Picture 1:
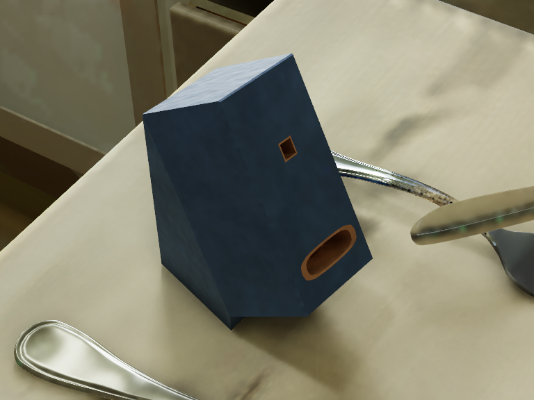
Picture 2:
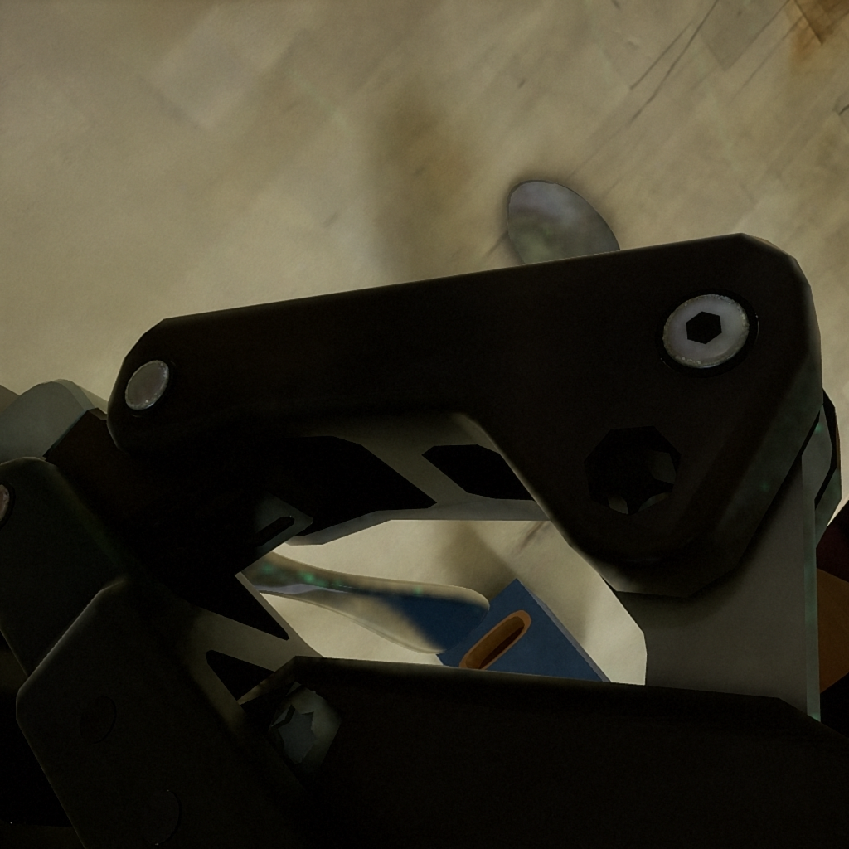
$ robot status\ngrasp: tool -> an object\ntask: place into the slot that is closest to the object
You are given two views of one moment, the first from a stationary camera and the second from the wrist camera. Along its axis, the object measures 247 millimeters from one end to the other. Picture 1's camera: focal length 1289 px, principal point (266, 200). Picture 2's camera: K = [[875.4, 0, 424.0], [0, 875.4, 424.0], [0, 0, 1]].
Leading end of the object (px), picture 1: (416, 228)
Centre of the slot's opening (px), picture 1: (329, 252)
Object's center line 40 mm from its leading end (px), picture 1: (527, 204)
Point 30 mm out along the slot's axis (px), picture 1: (398, 248)
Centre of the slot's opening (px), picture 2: (494, 643)
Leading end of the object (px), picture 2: (469, 627)
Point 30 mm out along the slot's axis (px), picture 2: (463, 623)
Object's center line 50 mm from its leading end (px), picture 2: (394, 609)
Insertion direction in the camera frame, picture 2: [0.40, 0.42, 0.81]
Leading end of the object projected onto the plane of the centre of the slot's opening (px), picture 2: (514, 656)
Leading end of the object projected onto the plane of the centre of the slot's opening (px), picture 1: (316, 234)
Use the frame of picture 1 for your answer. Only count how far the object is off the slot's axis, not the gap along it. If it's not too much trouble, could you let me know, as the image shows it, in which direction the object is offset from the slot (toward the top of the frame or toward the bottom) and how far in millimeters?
Toward the top of the frame, 6 mm
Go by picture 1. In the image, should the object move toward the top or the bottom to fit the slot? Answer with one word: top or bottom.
bottom
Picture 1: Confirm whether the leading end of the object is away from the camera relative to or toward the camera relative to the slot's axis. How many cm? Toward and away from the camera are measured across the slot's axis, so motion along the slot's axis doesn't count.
Toward, 0.6 cm
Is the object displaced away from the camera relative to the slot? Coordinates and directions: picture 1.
No
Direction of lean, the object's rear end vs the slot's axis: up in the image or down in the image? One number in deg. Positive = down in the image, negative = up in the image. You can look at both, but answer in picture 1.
-8
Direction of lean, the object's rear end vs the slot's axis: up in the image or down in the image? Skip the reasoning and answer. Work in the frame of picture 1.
Up
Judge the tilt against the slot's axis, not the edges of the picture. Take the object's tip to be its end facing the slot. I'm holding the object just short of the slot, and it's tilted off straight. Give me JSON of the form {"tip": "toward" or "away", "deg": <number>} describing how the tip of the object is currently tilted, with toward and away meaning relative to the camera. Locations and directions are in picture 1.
{"tip": "toward", "deg": 3}
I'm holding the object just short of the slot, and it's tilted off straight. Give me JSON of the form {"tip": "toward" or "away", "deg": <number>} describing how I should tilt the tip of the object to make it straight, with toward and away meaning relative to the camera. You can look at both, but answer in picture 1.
{"tip": "away", "deg": 3}
